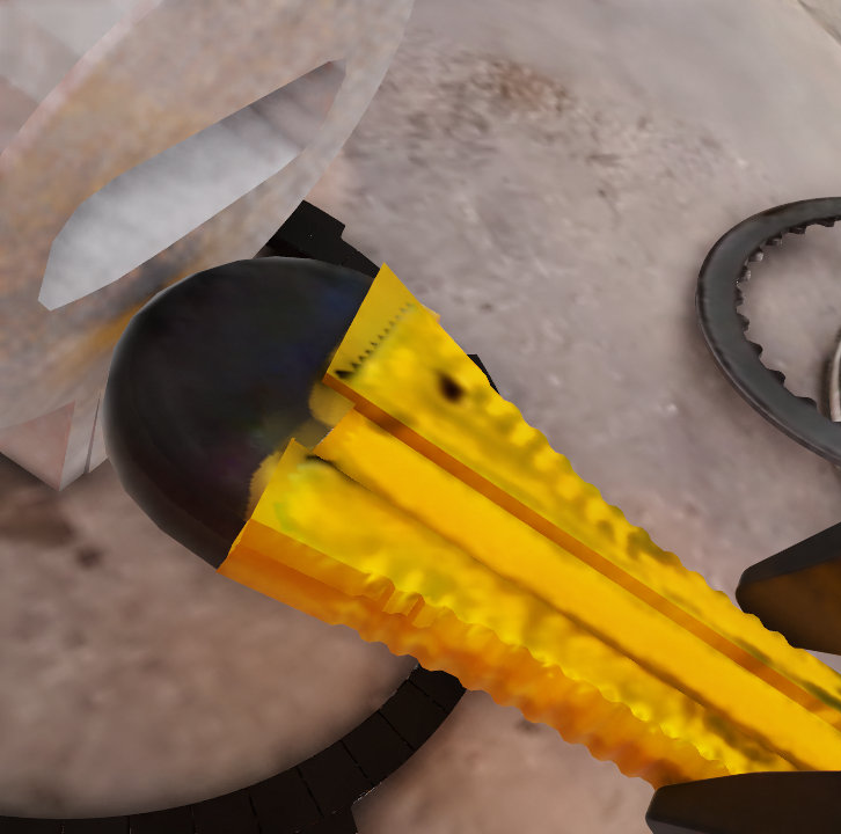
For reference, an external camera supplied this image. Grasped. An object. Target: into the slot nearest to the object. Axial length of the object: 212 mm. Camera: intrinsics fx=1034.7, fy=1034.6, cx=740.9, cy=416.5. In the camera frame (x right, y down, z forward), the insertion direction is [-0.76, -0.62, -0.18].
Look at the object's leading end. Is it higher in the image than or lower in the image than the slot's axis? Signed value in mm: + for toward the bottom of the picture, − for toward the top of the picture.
15.0
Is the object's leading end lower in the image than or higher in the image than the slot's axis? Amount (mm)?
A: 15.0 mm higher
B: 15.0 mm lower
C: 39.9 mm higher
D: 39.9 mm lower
B
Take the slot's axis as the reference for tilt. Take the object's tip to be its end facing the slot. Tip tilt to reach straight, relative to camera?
2.5° toward the camera.
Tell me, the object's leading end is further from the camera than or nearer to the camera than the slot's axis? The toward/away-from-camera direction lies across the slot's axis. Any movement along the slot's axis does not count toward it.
Further
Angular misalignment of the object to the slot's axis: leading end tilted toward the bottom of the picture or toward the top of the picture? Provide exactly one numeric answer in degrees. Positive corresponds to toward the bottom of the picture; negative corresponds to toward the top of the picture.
3.4
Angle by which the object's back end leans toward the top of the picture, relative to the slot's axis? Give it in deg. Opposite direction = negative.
3.4
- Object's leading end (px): (154, 309)
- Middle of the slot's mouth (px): (210, 176)
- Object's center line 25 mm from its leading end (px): (342, 432)
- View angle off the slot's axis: 72.2°
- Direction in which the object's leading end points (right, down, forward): [-0.81, -0.57, -0.15]
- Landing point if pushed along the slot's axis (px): (150, 306)
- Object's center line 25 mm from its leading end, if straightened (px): (336, 442)
